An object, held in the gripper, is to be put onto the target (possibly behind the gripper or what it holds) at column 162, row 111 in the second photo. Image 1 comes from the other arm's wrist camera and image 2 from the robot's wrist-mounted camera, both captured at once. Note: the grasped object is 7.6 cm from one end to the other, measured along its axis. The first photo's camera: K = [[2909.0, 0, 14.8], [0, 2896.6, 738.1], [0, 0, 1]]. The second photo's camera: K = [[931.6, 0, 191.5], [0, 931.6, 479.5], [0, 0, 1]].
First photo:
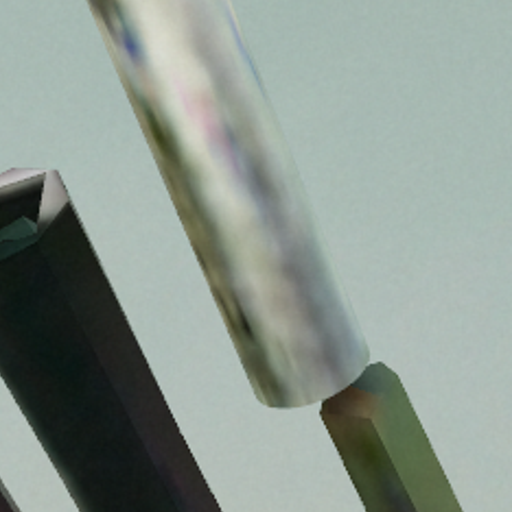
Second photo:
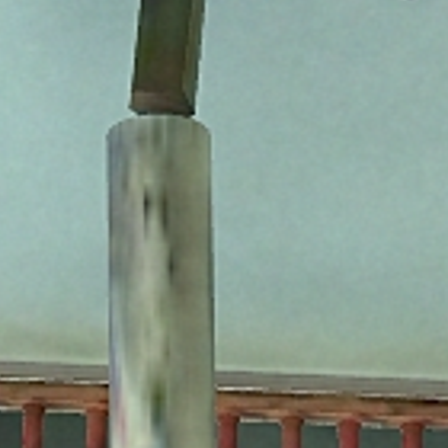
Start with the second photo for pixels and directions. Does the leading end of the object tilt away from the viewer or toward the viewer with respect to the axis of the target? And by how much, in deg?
6 degrees toward
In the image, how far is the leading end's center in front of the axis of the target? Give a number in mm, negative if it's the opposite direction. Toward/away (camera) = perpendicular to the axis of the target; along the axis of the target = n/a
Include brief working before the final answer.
The second photo: leading end at [159, 137], target at [162, 111]
The first photo: leading end at [311, 371], target at [354, 387]
Let g be the gap along the axis, d the offset away from the second photo's camera, and s the offset to the right in the second photo
s ≈ -0.2 mm
In the second photo it looks 2.9 mm out along the axis: 0.85 g + 0.52 d = 2.9
In the first photo it looks -3.2 mm across the axis (right is positive): 0.87 d - 0.49 s = -3.2
Solving: g = 5.7 mm, d = -3.8 mm
=> 3.8
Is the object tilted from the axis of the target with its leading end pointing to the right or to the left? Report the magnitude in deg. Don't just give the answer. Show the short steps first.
Leading end at [159, 137]
30 mm back along its center line: [162, 388]
If it were straight, that would be at [143, 381]
The difference has a component of 20.0 px to the right
At about 8.71 px/mm, that's 20.0 / 8.71 = 2.3 mm
Its tail end leans asin(2.3 / 30) = 4° that way, so its leading end points to the left
=> 4 degrees left
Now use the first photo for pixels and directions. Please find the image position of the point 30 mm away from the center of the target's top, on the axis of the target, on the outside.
[245, 164]
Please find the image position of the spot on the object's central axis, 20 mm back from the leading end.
[243, 206]
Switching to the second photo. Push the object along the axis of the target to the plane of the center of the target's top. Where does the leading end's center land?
[161, 93]
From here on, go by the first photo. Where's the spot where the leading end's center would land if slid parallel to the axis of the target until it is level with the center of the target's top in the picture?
[331, 412]
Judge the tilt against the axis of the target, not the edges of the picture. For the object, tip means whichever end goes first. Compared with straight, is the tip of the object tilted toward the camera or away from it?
The tip is tilted 7° toward the camera.
